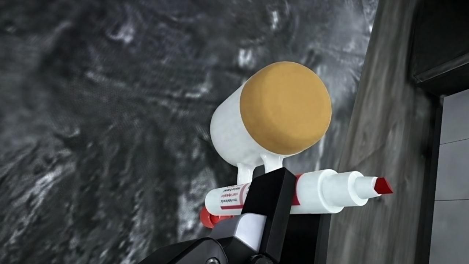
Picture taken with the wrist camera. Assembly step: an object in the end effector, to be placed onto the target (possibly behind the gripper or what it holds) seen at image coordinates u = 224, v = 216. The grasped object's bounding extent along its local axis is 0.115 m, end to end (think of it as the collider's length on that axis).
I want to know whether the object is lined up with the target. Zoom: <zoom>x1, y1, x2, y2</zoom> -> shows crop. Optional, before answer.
<zoom>150, 160, 250, 260</zoom>
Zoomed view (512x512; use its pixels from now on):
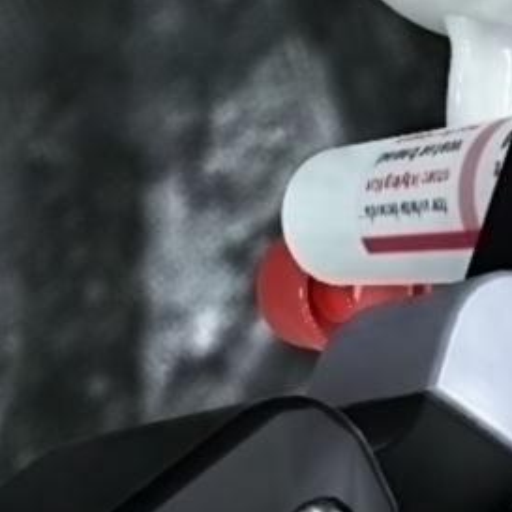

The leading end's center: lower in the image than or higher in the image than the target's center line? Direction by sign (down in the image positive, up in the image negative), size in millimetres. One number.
-9.1

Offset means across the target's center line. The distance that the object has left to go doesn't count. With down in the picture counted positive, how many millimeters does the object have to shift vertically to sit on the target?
9.1 mm

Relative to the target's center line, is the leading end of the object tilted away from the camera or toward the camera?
Toward

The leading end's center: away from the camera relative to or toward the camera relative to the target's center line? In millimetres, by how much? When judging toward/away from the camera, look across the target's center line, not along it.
Toward, 6.4 mm

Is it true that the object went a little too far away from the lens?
No
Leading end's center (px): (338, 216)
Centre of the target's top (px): (379, 289)
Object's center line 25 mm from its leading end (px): (446, 205)
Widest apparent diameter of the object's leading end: 137 px
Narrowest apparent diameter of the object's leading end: 115 px
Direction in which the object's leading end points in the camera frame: [-0.54, 0.25, 0.80]
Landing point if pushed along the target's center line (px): (333, 216)
